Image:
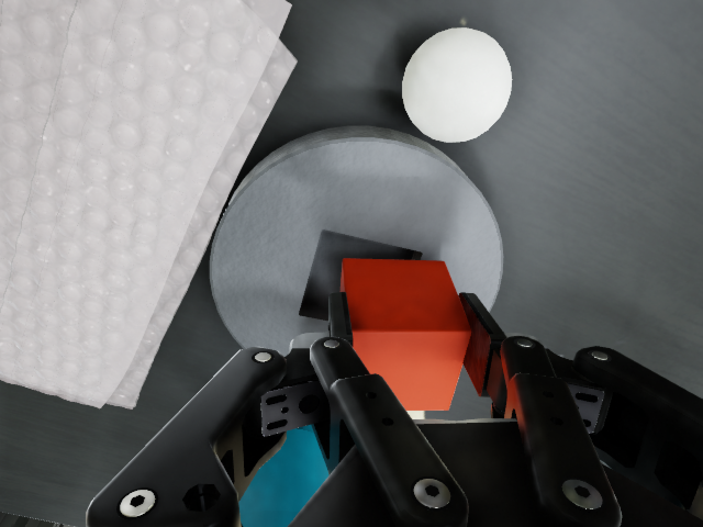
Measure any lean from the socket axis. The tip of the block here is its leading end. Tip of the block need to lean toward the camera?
No

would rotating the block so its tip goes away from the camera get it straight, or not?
yes

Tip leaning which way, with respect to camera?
Toward the camera.

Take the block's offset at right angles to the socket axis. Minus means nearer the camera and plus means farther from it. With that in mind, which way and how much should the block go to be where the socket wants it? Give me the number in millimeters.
-7 mm

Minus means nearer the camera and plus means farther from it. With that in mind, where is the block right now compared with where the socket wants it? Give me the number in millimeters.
+7 mm

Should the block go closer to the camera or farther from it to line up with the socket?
Closer

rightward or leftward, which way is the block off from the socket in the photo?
rightward

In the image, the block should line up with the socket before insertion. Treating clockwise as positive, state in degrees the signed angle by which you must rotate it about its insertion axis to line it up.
+12°

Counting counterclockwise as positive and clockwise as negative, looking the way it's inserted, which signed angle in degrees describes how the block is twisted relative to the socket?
12°

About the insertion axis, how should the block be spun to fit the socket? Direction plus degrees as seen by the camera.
CW 12°
